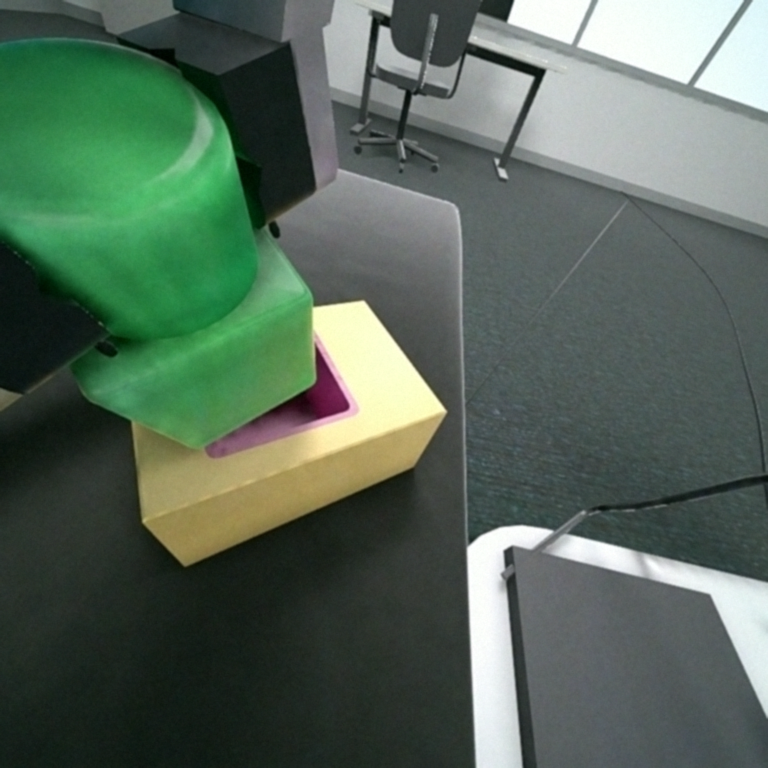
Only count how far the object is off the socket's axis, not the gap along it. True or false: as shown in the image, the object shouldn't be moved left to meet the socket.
True

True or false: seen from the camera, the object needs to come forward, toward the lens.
False

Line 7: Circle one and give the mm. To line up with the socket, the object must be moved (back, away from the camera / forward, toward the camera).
Back, away from the camera, 1.7 mm

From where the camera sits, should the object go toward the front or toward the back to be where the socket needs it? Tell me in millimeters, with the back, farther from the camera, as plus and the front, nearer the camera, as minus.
+1.7 mm

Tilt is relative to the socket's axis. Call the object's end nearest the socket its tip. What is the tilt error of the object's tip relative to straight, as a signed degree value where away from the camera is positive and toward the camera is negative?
+19°

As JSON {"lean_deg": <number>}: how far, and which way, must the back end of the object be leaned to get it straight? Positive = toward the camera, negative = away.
{"lean_deg": -19}

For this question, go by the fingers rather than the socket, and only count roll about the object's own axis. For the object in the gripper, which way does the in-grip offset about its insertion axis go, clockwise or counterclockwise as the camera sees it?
clockwise

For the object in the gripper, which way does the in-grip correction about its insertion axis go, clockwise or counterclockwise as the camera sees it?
counterclockwise

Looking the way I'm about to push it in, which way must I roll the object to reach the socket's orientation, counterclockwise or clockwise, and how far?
Clockwise, 11°.

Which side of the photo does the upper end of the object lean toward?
The left.
